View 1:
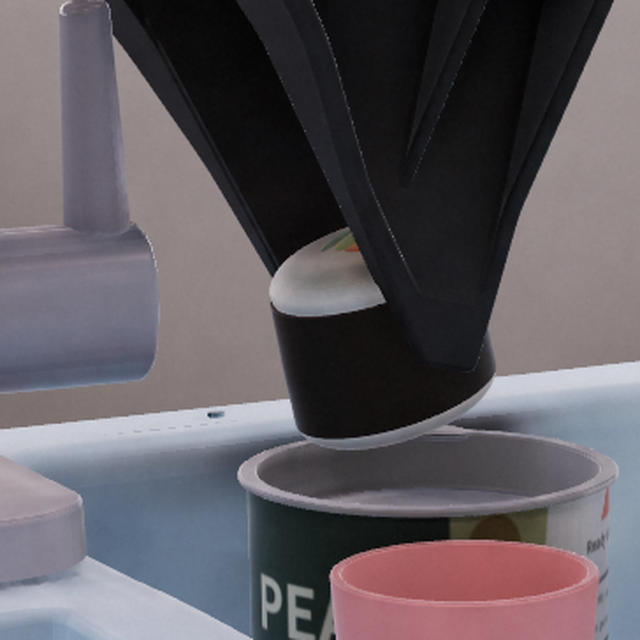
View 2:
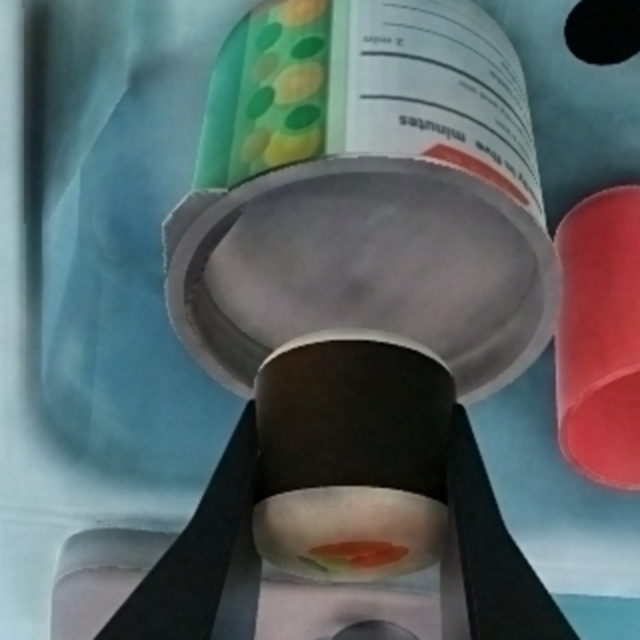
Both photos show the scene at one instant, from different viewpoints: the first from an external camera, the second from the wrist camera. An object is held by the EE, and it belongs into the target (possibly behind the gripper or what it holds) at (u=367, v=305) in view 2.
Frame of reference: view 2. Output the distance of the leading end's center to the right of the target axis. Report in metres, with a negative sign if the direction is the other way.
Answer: -0.0017

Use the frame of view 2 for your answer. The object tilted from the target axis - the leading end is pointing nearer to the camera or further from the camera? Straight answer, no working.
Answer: Nearer

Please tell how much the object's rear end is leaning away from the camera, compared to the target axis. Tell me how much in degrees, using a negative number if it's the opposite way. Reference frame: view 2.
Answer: 15

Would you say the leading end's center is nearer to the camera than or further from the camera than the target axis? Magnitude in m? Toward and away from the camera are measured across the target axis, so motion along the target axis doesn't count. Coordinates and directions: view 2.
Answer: 0.0045 m further

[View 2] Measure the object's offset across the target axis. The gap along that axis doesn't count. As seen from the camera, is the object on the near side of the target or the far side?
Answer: far

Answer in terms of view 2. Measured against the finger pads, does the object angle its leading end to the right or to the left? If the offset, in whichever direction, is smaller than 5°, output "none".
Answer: none

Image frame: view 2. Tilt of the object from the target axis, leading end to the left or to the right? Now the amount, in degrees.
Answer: 0°
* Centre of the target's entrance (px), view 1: x=428, y=468
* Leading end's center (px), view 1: x=401, y=419
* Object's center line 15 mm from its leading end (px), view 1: x=382, y=340
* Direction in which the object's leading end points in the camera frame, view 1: [0.21, 0.89, 0.40]
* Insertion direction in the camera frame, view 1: [0.01, 0.96, 0.27]
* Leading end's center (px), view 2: x=356, y=364
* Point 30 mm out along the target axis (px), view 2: x=366, y=453
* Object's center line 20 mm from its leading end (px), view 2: x=354, y=481
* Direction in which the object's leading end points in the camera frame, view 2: [-0.03, -0.84, 0.54]
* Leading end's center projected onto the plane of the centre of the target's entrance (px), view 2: x=357, y=323
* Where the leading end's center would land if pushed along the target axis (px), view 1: x=402, y=470
